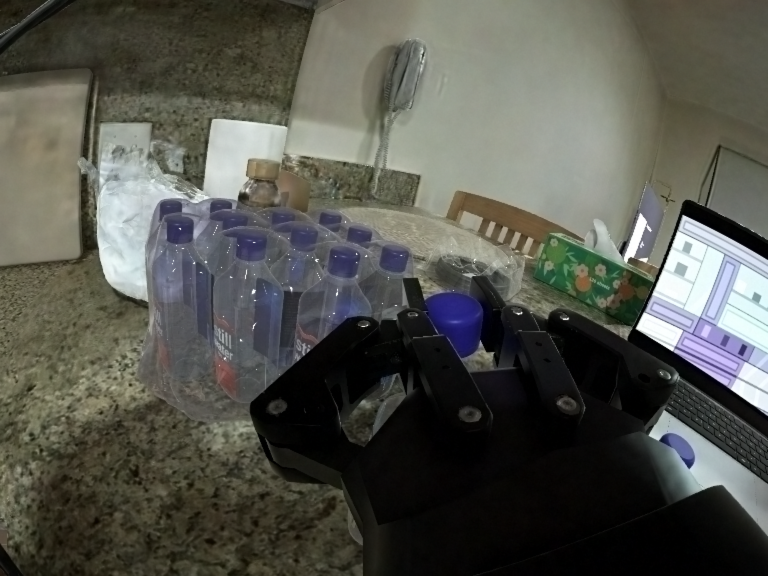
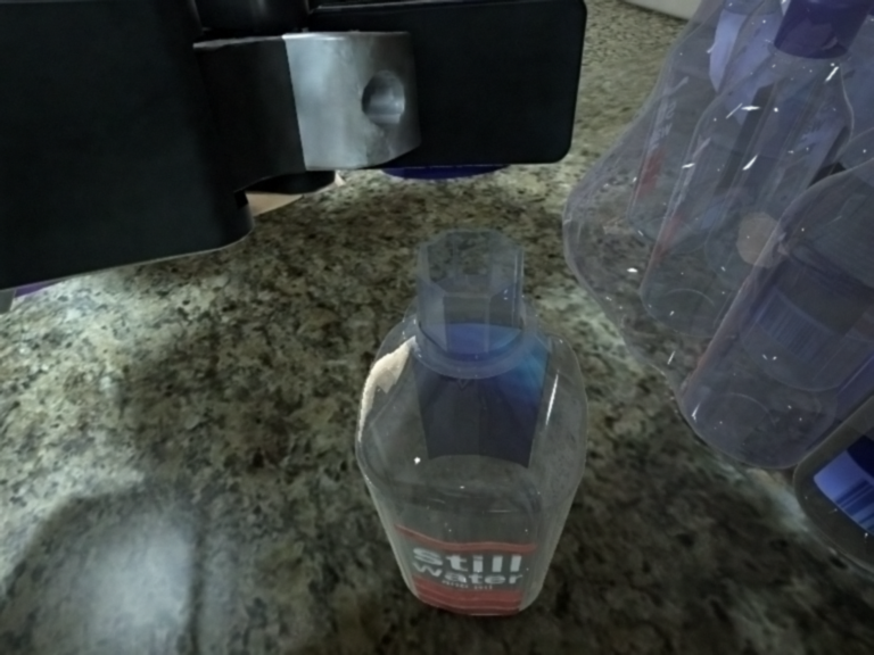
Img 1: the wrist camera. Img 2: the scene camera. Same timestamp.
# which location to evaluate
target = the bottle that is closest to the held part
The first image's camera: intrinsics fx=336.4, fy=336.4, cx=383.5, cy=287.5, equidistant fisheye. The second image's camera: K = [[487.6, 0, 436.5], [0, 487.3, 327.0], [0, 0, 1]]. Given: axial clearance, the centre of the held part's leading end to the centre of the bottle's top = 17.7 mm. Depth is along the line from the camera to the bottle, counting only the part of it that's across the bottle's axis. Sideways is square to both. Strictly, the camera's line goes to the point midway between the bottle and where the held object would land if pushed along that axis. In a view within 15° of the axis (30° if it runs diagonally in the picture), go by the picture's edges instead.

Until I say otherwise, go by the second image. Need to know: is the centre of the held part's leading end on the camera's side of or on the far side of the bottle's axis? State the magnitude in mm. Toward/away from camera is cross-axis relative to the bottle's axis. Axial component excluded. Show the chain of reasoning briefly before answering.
The second image: lower end at (450, 157), bottle at (470, 259)
The first image: lower end at (449, 341), bottle at (455, 367)
Let g be the gap along the axis, d the offset away from the second image's camera, and s the offset to the right in the second image
s ≈ -3.5 mm
In the second image it looks 20.2 mm out along the axis: 0.76 g + 0.65 d + 0.01 s = 20.2
In the first image it looks 10.7 mm out along the axis: 0.85 g - 0.24 d + 0.47 s = 10.7
Solving: g = 17.5 mm, d = 10.6 mm
Final answer: Far side, 10.6 mm
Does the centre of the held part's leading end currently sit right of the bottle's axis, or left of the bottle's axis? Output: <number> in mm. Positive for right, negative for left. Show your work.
Lower end at (450, 157), bottle at (470, 259)
Gap along the axis ≈ 17.7 mm
Pushed straight on, it lands at (453, 229)
Its miss has a component of 16.0 px left
Scale that way ≈ 4.61 px/mm
Offset = 16.0 / 4.61 = 3.5 mm
Final answer: -3.5
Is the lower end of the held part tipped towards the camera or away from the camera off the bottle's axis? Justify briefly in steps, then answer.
If it were straight, the held part would be seen about 61° from end-on
It's seen about 76° from end-on
Its rear end leans 76 - 61 = 15° away from the camera, so its lower end points towards the camera
Final answer: Towards
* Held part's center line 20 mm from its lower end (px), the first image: (452, 305)
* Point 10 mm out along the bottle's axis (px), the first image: (462, 352)
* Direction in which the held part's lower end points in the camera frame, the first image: [0.04, 0.90, 0.44]
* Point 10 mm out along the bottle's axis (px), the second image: (469, 220)
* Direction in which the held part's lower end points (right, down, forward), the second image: [0.08, 0.83, 0.55]
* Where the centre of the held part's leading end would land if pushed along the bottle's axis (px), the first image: (438, 369)
